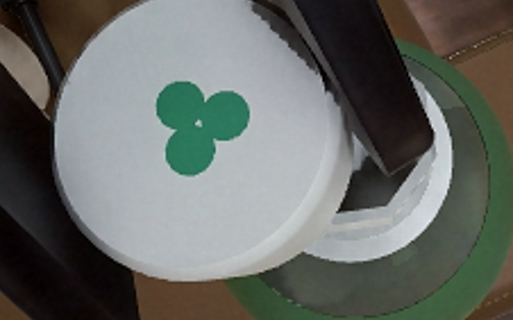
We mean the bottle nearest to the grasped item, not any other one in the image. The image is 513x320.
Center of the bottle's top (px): [343, 132]
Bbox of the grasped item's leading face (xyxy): [115, 34, 352, 275]
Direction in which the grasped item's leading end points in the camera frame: [0.10, 0.28, 0.95]
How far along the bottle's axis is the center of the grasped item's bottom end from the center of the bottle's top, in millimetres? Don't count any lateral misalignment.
Hard to tell when looking along the axis: probably 2 to 13 mm. A side view would settle it.
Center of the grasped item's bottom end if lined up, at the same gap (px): [341, 125]
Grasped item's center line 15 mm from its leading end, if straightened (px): [202, 126]
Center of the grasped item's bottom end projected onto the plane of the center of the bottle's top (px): [240, 155]
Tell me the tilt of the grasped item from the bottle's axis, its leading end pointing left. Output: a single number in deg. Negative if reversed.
-1
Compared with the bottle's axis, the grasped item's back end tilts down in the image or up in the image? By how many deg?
Down, 1°
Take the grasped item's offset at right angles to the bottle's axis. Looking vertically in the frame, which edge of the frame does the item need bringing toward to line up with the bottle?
The top edge
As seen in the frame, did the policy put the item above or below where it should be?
Below
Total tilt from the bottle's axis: 1°
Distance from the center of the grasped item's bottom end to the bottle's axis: 14 mm
